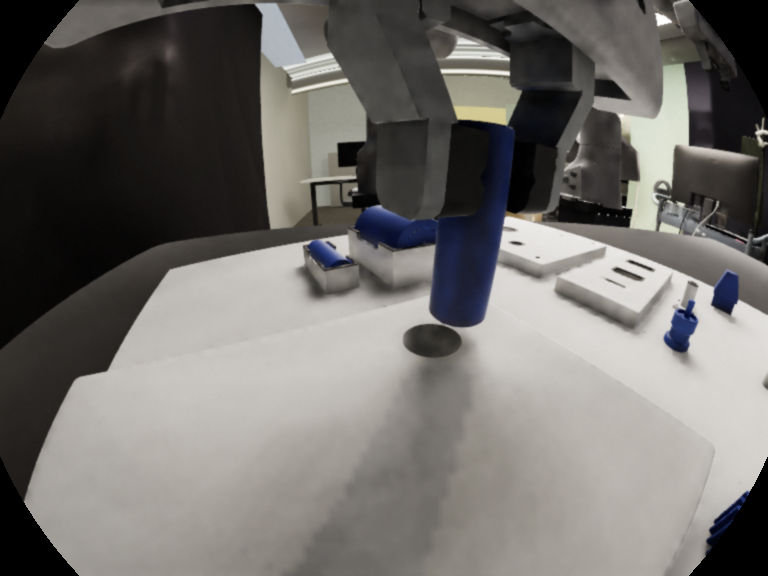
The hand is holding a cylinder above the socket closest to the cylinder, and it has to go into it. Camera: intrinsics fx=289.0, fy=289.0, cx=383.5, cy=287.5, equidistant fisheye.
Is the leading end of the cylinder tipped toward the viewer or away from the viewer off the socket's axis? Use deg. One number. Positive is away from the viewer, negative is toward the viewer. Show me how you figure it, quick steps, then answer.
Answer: If it were straight, the cylinder would be seen about 62° from end-on
It's seen about 57° from end-on
Its top leans 62 - 57 = 5° toward the viewer, so its leading end points away from the viewer
Answer: 5

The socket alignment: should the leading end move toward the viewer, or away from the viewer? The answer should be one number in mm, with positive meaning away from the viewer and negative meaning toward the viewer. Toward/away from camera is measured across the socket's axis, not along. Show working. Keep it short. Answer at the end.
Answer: Leading end at (457, 311), socket at (431, 339)
Gap along the axis ≈ 7.3 mm
Pushed straight in, it lands at (454, 333)
Its miss has a component of 7.8 px away from the viewer
Scale that way ≈ 1.89 px/mm
Offset = 7.8 / 1.89 = 4.1 mm
Answer: -4.1

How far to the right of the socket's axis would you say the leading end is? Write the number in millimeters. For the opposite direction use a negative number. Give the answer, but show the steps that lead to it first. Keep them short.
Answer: Leading end at (457, 311), socket at (431, 339)
Gap along the axis ≈ 7.3 mm
Pushed straight in, it lands at (454, 333)
Its miss has a component of 22.3 px to the right
Scale that way ≈ 3.44 px/mm
Offset = 22.3 / 3.44 = 6.5 mm
Answer: 6.5
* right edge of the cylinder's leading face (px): (485, 314)
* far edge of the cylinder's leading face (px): (457, 297)
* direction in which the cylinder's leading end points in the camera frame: [-0.02, 0.87, 0.49]
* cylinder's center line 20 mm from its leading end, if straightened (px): (462, 242)
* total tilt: 6°
